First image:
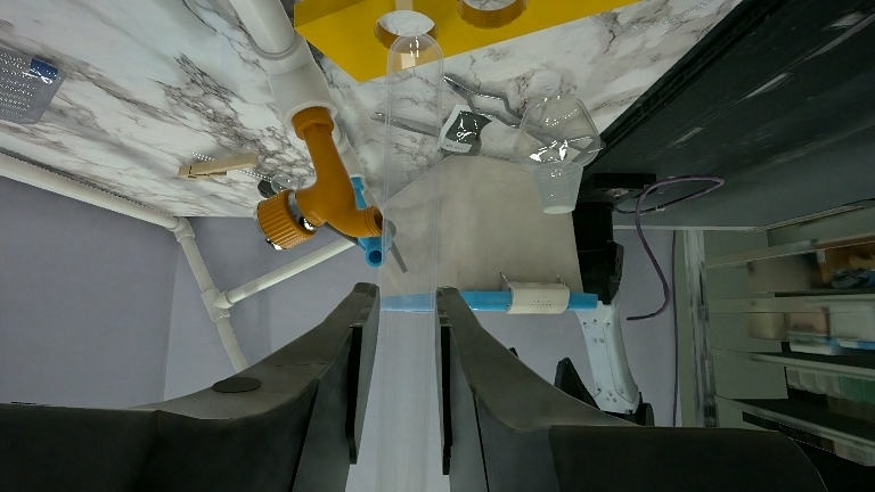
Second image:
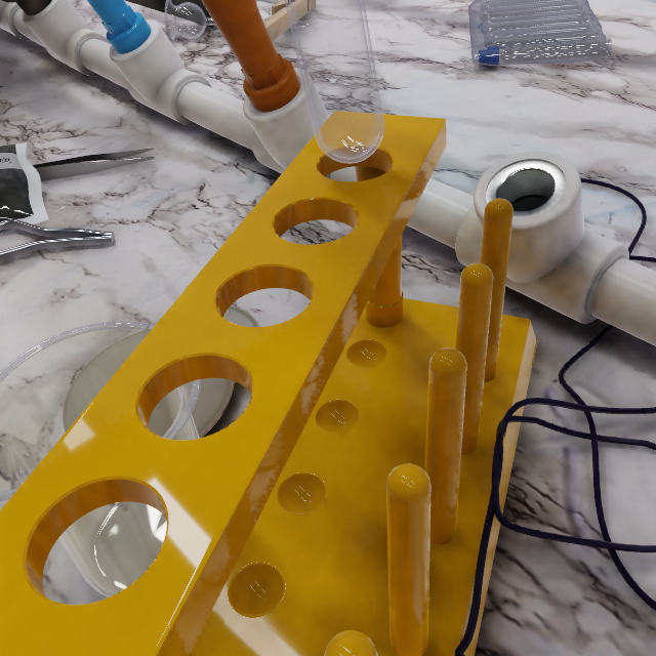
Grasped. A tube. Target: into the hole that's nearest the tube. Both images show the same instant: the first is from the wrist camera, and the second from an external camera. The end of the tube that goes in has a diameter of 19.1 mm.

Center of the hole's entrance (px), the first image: (406, 33)
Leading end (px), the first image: (416, 34)
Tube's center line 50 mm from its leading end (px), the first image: (411, 180)
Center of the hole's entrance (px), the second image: (355, 162)
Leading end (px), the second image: (355, 161)
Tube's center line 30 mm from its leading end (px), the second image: (333, 49)
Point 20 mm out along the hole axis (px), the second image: (350, 95)
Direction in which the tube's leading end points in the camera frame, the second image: [0.21, 0.85, 0.49]
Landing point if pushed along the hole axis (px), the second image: (356, 172)
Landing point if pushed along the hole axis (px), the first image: (416, 25)

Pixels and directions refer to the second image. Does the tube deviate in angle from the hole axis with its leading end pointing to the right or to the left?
Right

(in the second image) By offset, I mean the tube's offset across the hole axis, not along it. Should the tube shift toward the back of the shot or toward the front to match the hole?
Toward the back

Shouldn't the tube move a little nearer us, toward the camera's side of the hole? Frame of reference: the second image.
No

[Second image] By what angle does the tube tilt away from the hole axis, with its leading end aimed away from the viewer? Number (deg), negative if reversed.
-11

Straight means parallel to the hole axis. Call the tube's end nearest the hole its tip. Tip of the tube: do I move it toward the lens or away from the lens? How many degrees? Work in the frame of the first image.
Away from the lens, 13°

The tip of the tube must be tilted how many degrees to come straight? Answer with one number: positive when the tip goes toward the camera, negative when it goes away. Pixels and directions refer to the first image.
-13°

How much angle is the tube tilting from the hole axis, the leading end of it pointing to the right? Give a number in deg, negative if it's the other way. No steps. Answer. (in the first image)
+1
